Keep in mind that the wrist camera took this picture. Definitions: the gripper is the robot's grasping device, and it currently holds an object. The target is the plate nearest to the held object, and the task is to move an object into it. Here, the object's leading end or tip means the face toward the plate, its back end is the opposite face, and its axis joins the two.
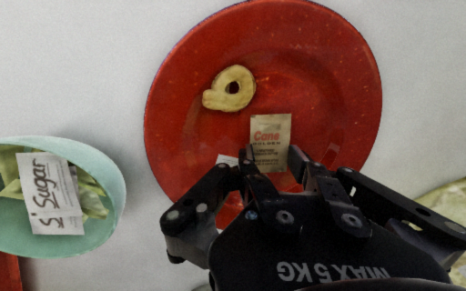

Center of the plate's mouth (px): (270, 148)
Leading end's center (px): (269, 144)
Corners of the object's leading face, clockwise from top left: (250, 113), (291, 113), (286, 173), (248, 172)
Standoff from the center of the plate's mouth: 0.95 cm
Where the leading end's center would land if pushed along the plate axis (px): (266, 141)

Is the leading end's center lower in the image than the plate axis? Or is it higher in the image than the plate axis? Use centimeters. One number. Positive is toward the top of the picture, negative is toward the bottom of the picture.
+0.87

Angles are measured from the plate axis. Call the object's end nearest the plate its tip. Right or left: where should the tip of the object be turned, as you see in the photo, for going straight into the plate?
left

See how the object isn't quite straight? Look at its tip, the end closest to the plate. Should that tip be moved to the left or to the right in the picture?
Left

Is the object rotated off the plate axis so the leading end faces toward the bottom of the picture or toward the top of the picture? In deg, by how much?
8.6 deg down

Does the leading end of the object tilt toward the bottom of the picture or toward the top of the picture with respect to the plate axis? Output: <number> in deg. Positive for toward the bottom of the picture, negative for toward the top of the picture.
+8.6
